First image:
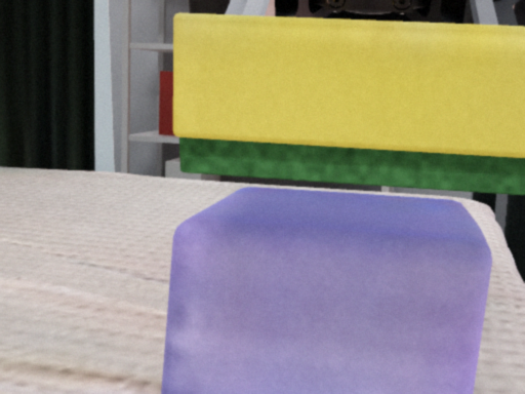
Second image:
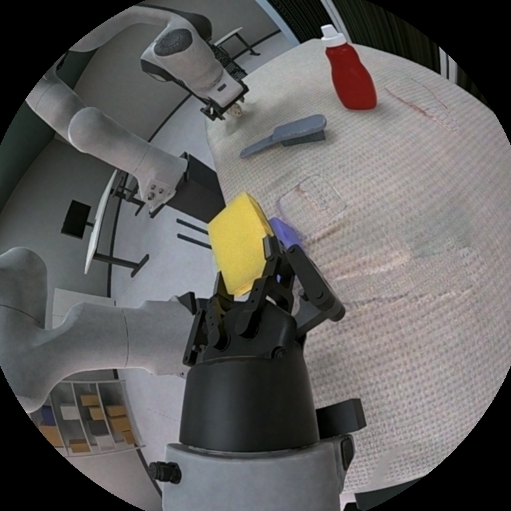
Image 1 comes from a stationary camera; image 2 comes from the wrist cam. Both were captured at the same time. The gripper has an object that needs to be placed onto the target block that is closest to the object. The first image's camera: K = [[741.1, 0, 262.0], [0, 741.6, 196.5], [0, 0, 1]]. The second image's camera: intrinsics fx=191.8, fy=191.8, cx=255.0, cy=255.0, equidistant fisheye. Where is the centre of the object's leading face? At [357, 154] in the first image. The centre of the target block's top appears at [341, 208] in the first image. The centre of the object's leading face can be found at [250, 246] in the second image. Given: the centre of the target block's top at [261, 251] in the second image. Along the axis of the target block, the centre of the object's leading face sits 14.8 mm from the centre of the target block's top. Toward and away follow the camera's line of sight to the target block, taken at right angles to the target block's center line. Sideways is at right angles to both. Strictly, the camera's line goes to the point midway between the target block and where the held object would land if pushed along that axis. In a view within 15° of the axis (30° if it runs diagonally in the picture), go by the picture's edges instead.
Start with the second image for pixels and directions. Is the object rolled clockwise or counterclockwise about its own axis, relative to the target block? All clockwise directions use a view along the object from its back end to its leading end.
Counterclockwise
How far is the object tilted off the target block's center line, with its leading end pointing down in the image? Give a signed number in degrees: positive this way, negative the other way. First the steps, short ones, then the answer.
Leading end at [250, 246]
20 mm back along its center line: [240, 241]
If it were straight, that would be at [240, 241]
The difference has a component of 0.1 px up in the image
At about 0.9 px/mm, that's 0.1 / 0.9 = 0.1 mm
Its back end leans asin(0.1 / 20) = 0° that way
=> 0
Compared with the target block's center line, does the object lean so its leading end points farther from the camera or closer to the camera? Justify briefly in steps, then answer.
If it were straight, the object would be seen about 40° from end-on
It's seen about 41° from end-on
Its back end leans 41 - 40 = 1° farther from the camera, so its leading end points closer to the camera
=> Closer
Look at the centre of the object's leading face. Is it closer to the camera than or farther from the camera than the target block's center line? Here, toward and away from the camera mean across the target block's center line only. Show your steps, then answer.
The second image: leading end at [250, 246], target block at [261, 251]
The first image: leading end at [357, 154], target block at [341, 208]
Let g be the gap along the axis, d the offset away from the second image's camera, and s the offset downward in the second image
s ≈ -0.3 mm
In the second image it looks 13.6 mm out along the axis: 0.59 g + 0.81 d = 13.6
In the first image it looks 13.7 mm out along the axis: 0.99 g - 0.14 d + 0.09 s = 13.7
Solving: g = 14.7 mm, d = 6.1 mm
=> Farther
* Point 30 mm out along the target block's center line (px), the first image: [347, 92]
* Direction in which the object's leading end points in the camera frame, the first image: [-0.05, 0.98, 0.18]
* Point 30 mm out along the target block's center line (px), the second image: [246, 244]
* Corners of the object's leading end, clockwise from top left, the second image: [222, 232], [258, 202], [290, 266], [242, 296]
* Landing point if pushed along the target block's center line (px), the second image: [257, 249]
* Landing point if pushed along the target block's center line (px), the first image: [353, 212]
